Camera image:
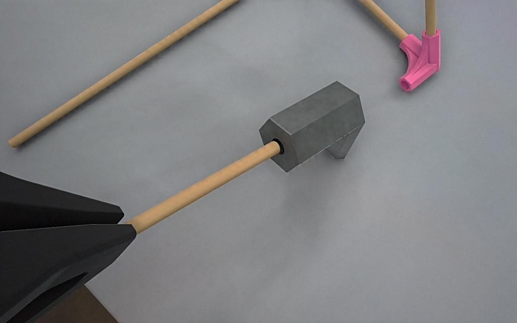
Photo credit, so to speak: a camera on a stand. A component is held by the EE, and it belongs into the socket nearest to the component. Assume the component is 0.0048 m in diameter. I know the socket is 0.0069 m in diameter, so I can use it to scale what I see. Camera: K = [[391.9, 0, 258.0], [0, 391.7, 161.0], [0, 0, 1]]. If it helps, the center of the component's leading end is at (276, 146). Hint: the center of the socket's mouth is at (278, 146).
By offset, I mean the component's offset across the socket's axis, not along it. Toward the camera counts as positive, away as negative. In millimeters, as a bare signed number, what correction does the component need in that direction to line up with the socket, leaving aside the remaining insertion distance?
-2.9

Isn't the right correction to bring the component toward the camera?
No

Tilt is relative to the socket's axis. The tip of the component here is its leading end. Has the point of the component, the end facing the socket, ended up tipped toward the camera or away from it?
Away from it

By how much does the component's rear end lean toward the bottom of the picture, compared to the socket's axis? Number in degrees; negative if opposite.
-1

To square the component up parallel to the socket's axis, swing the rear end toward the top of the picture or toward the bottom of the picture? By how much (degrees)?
1° down

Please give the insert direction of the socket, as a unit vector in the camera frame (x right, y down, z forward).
[0.77, -0.46, 0.44]

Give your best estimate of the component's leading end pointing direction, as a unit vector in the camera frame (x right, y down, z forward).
[0.74, -0.42, 0.53]

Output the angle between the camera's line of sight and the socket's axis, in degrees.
60

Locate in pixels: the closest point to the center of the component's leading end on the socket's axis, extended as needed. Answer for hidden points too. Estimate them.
(273, 149)

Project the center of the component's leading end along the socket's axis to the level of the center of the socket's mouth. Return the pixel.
(281, 143)

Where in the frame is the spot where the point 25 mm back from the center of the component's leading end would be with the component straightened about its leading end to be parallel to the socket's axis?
(220, 180)
